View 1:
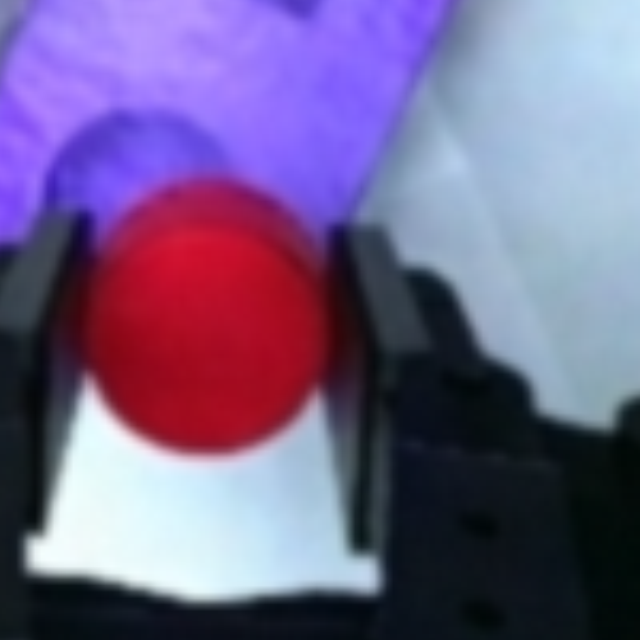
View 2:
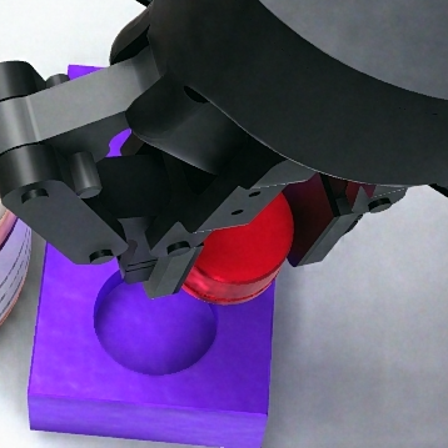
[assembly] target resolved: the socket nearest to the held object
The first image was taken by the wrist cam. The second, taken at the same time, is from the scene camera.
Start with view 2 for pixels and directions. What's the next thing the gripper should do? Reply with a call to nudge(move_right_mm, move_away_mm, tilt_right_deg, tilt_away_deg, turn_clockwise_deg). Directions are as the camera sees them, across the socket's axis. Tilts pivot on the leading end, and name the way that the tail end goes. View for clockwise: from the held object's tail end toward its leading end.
nudge(-14.2, -3.3, -8, 7, 0)
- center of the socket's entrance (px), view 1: (141, 210)
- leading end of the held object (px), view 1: (207, 292)
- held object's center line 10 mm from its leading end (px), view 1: (206, 327)
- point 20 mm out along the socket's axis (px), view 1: (120, 236)
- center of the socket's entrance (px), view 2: (156, 316)
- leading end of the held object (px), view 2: (221, 244)
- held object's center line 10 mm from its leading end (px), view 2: (230, 230)
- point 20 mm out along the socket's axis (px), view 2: (158, 281)
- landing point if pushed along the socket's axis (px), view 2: (212, 310)
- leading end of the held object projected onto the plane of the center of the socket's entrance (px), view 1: (230, 234)

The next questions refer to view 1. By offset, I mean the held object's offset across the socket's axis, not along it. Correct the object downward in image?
No

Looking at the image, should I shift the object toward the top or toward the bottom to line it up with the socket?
Shift it toward the top of the image.

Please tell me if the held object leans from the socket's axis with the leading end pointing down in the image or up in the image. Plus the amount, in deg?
10 degrees up

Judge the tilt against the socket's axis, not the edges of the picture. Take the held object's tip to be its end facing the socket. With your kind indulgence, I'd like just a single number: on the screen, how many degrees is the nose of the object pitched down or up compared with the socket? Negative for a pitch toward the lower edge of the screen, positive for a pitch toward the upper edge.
+10°
